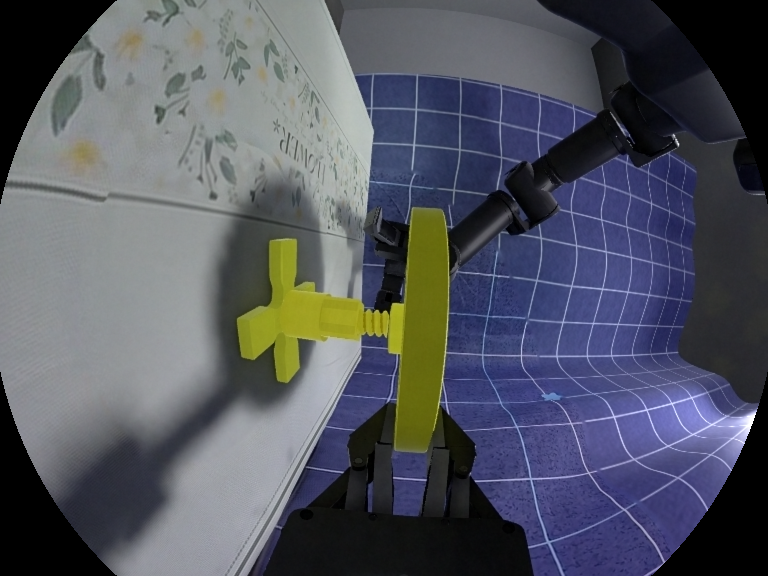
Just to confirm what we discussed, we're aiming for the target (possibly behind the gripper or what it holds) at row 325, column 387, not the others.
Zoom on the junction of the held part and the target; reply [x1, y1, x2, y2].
[350, 280, 450, 380]
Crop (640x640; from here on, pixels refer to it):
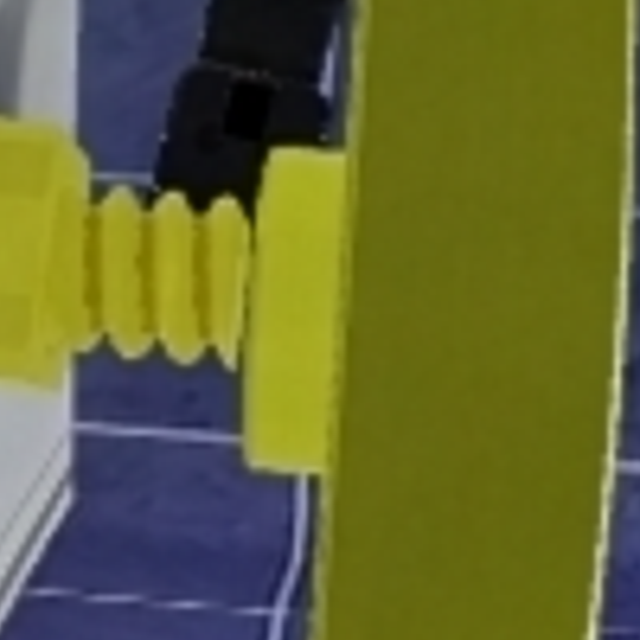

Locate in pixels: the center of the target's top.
(240, 292)

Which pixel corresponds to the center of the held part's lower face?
(261, 308)

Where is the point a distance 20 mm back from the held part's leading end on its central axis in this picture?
(417, 318)

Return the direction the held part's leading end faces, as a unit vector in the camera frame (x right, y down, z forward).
[-0.99, -0.06, 0.11]

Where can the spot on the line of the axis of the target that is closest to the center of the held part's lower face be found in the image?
(262, 294)

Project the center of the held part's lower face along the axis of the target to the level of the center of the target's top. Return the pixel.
(239, 305)

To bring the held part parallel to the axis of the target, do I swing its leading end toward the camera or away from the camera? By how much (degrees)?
1.5° toward
